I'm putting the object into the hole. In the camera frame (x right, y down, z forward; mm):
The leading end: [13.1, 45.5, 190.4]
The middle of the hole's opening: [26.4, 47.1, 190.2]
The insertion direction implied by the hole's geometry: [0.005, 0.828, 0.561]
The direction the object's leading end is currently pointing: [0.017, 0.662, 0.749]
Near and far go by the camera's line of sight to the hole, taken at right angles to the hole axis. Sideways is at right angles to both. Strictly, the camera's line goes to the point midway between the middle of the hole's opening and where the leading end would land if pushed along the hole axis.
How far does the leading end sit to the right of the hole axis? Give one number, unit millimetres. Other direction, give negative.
-13

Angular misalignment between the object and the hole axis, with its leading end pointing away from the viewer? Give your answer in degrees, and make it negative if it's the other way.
14.4

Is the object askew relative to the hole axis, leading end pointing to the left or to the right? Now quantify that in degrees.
1.4° left
